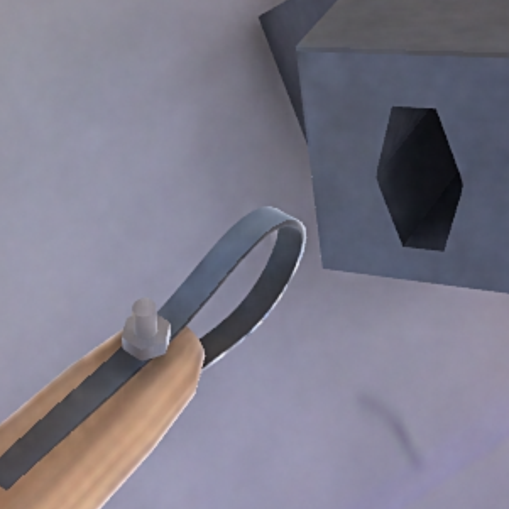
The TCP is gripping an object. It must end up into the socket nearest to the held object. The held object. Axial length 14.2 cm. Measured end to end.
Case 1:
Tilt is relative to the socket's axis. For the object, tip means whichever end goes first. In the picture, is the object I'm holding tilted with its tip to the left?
No
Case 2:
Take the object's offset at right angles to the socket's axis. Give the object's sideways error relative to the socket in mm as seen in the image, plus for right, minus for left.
-9.3 mm
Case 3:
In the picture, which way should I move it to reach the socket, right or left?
right
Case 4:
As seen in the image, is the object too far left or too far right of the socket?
Too far left
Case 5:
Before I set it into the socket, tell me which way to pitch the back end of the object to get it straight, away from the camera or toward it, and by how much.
Toward the camera by 14°
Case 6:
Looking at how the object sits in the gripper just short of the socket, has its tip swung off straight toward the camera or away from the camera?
Its tip has swung 14° toward the camera.
